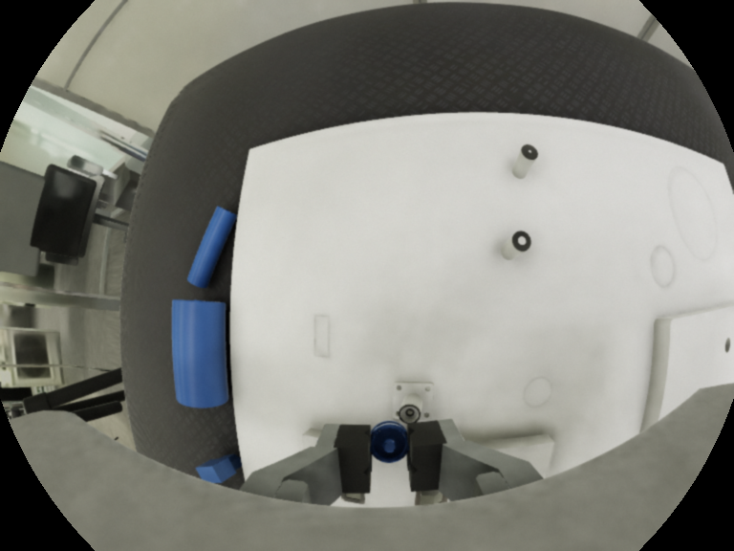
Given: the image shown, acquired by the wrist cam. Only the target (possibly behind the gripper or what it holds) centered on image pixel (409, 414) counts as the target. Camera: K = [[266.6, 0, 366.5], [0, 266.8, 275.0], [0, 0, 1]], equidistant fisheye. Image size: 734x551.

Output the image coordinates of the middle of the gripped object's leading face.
x=388, y=438
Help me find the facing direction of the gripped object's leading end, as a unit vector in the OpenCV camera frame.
[0.06, 0.47, 0.88]
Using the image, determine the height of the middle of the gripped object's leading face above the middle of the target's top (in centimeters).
0.46
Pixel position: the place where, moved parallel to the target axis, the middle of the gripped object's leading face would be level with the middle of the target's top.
x=390, y=433
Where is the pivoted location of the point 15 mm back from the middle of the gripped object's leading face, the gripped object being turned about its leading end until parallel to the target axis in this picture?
x=380, y=458
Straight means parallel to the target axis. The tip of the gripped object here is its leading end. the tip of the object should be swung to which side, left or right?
right
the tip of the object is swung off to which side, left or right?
left
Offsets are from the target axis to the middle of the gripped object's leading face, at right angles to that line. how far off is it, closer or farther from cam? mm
farther, 10.3 mm
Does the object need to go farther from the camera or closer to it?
Closer to the camera, by 10.3 mm.
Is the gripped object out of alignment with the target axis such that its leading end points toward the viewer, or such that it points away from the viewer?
away
